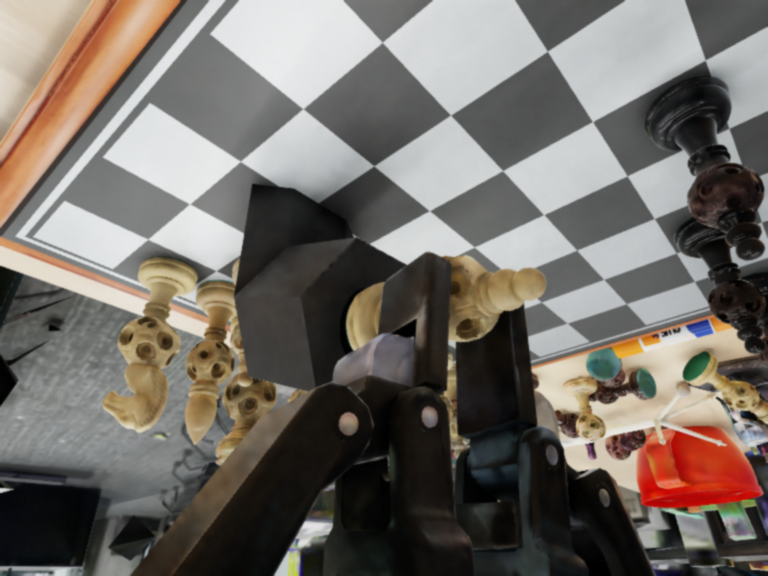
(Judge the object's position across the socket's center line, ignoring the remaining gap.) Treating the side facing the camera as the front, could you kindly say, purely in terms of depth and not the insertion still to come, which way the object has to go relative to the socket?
Toward the back
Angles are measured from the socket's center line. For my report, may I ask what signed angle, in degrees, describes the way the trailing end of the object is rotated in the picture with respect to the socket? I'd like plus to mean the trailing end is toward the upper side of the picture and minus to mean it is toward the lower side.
+12°
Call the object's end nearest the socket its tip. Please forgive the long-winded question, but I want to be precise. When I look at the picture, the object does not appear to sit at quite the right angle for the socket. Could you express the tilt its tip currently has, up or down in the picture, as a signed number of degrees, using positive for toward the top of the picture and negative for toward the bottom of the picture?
-12°
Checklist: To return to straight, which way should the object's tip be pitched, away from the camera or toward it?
The tip should be pitched 11° toward the camera.
